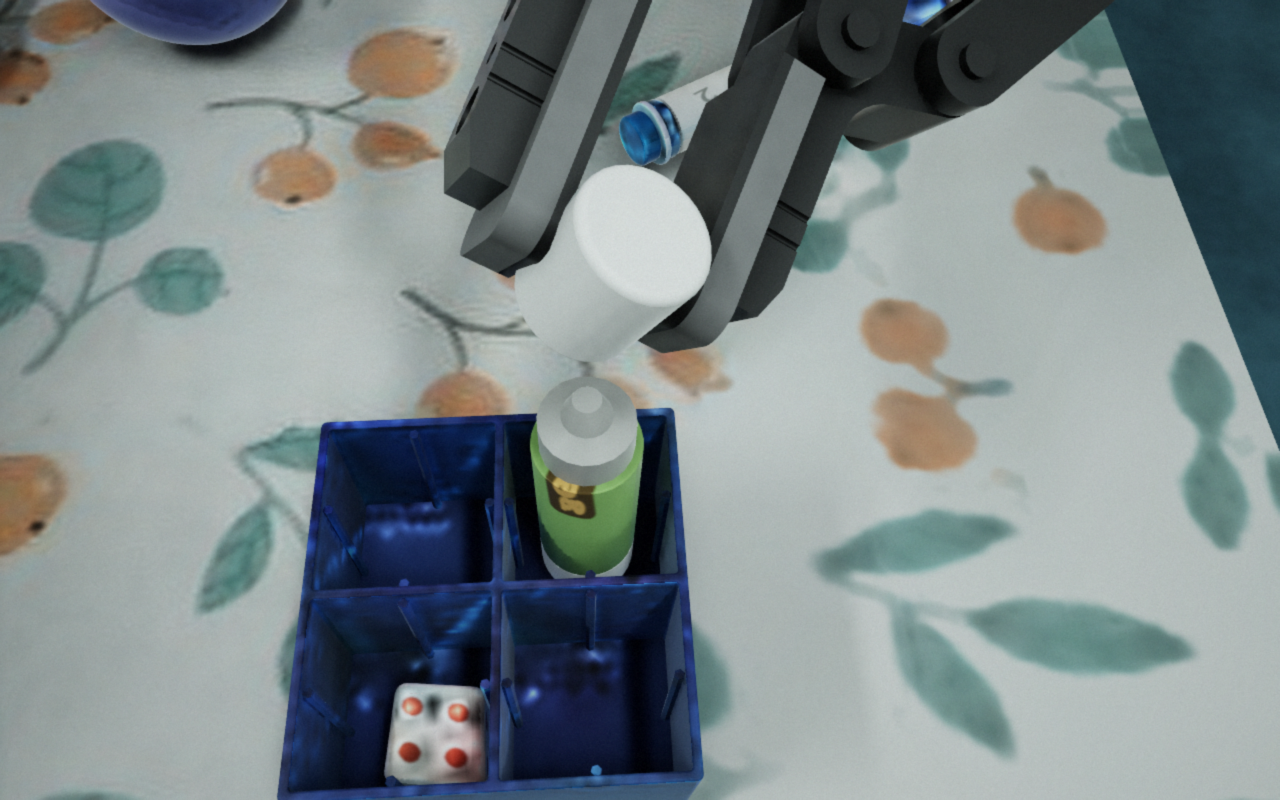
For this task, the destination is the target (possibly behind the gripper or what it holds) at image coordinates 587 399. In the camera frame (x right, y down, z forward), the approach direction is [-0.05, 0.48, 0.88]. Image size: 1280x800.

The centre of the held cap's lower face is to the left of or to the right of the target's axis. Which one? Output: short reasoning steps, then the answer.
Lower end at (578, 297), target at (587, 399)
Gap along the axis ≈ 21.4 mm
Pushed straight on, it lands at (579, 380)
Its miss has a component of 7.5 px to the left
Scale that way ≈ 6.88 px/mm
Offset = 7.5 / 6.88 = 1.1 mm
Final answer: left
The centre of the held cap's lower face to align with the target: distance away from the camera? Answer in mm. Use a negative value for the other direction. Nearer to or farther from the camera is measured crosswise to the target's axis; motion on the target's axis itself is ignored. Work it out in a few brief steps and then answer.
Lower end at (578, 297), target at (587, 399)
Gap along the axis ≈ 21.4 mm
Pushed straight on, it lands at (579, 380)
Its miss has a component of 18.8 px further from the camera
Scale that way ≈ 6.0 px/mm
Offset = 18.8 / 6.0 = 3.1 mm
Final answer: -3.1
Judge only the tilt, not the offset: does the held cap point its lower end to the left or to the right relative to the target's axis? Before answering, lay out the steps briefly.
Lower end at (578, 297)
10 mm back along its center line: (614, 263)
If it were straight, that would be at (578, 250)
The difference has a component of 36.7 px to the right
At about 8.39 px/mm, that's 36.7 / 8.39 = 4.4 mm
Its tail end leans asin(4.4 / 10) = 26° that way, so its lower end points to the left
Final answer: left
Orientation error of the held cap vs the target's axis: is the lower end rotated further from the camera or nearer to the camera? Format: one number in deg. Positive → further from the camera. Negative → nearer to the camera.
7
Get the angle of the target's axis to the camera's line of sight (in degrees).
29
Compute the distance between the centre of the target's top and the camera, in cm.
14.6 cm
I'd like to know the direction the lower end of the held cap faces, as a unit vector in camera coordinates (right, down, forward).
[-0.48, 0.33, 0.81]
